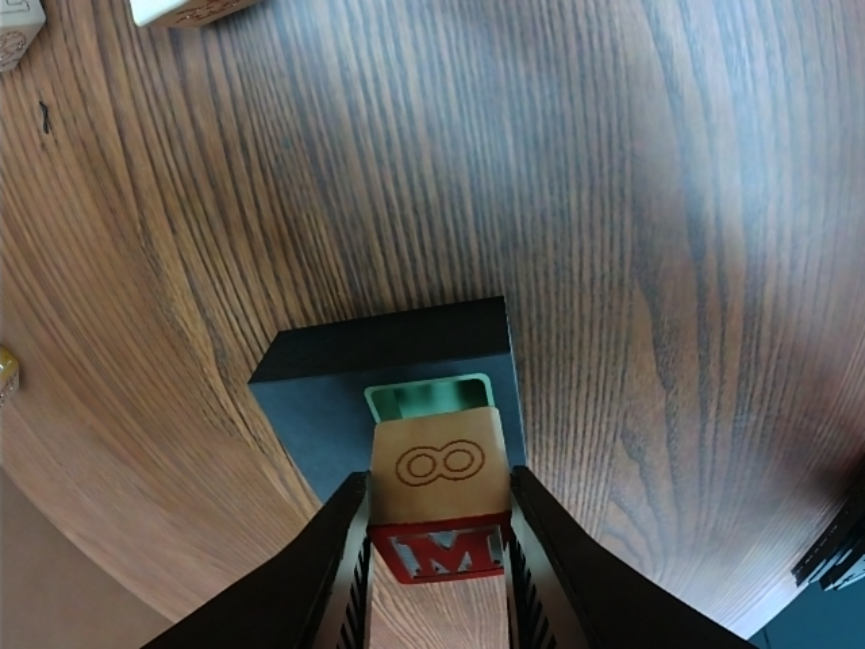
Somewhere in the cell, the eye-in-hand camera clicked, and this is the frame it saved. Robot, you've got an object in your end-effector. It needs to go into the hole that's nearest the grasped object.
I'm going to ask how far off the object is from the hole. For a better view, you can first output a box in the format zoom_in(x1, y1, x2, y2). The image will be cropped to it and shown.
zoom_in(280, 240, 630, 590)
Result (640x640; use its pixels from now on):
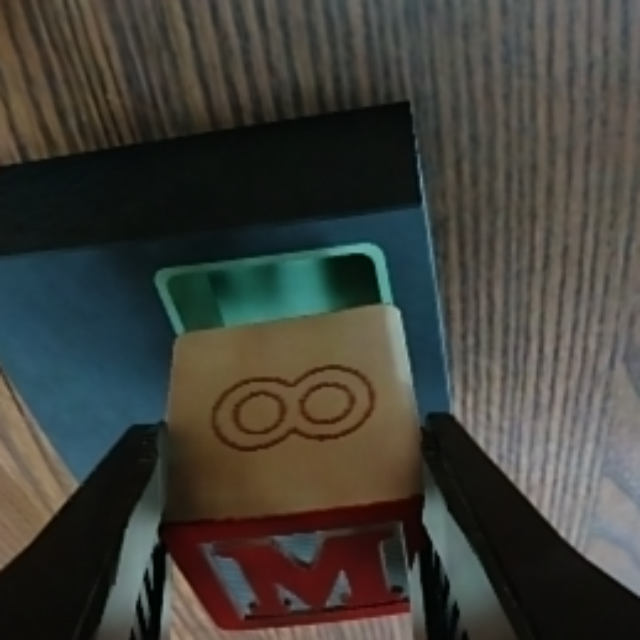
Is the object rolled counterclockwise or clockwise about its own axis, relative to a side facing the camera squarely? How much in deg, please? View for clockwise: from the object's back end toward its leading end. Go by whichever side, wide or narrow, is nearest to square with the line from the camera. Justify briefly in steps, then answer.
Across its leading end, its midline runs from [199, 401] to [407, 372]
Square to the camera, that would run from [196, 392] to [407, 382]
So it's rolled about 8° counterclockwise
Answer: Counterclockwise, 8°
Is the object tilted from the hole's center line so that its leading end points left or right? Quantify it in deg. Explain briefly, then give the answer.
Leading end at [302, 388]
30 mm back along its center line: [311, 577]
If it were straight, that would be at [288, 576]
The difference has a component of 22.9 px right
At about 8.49 px/mm, that's 22.9 / 8.49 = 2.7 mm
Its back end leans asin(2.7 / 30) = 5° that way, so its leading end points left
Answer: Left, 5°
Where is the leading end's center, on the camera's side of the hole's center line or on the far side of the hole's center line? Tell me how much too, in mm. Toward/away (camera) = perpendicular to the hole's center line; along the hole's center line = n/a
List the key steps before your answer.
Leading end at [302, 388], hole at [287, 339]
Gap along the axis ≈ 15.1 mm
Pushed straight in, it lands at [307, 315]
Its miss has a component of 25.7 px towards the camera
Scale that way ≈ 4.43 px/mm
Offset = 25.7 / 4.43 = 5.8 mm
Answer: Camera's side, 5.8 mm
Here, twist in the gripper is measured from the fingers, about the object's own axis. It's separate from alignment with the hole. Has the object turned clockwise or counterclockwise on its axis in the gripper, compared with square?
Counterclockwise
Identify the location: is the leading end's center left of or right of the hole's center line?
Right
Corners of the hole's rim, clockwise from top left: [162, 276], [372, 250], [399, 392], [218, 409]
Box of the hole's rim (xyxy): [162, 250, 399, 409]
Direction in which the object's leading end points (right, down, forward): [-0.02, -0.55, 0.84]
